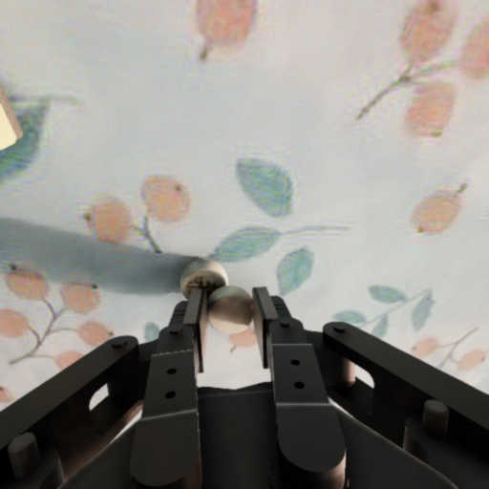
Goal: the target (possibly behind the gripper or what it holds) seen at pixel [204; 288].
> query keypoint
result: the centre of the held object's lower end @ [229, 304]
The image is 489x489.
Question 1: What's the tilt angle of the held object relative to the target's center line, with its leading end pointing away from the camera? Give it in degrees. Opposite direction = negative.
6
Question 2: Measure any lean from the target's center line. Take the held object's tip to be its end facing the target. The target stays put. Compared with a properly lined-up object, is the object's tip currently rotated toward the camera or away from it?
The tip is rotated 6° away from the camera.
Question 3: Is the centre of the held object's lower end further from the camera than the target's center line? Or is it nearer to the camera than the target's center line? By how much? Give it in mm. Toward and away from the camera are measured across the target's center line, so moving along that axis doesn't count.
9 mm further
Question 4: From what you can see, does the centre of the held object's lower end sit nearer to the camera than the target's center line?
no
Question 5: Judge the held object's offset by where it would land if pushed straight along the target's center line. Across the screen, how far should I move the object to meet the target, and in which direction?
13 mm to the left
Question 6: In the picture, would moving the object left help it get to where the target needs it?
Yes
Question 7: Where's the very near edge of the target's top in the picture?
[203, 269]
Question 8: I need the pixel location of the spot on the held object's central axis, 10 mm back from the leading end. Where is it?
[230, 315]
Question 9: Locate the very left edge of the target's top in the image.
[180, 288]
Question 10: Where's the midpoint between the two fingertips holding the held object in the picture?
[230, 312]
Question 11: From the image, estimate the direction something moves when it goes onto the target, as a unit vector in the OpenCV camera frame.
[-0.07, -0.50, 0.86]
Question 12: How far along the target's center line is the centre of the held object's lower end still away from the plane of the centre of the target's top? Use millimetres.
2 mm
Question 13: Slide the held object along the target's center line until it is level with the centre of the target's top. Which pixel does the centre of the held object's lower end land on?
[229, 301]
